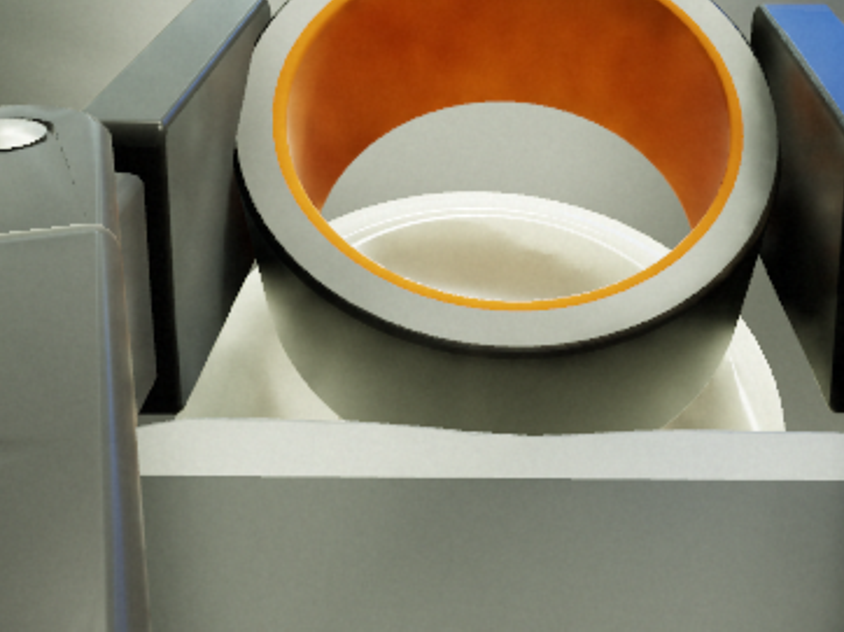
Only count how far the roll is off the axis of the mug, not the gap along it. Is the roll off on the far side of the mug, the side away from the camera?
Yes
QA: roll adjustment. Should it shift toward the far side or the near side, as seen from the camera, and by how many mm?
Near side, 7 mm
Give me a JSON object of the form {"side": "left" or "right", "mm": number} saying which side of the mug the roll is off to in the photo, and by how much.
{"side": "right", "mm": 1}
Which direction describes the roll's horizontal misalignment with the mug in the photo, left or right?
Right
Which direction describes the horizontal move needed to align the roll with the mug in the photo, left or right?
Left
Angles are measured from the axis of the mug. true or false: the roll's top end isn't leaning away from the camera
true
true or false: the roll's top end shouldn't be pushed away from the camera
false
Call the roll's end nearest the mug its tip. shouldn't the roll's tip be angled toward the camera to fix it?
yes
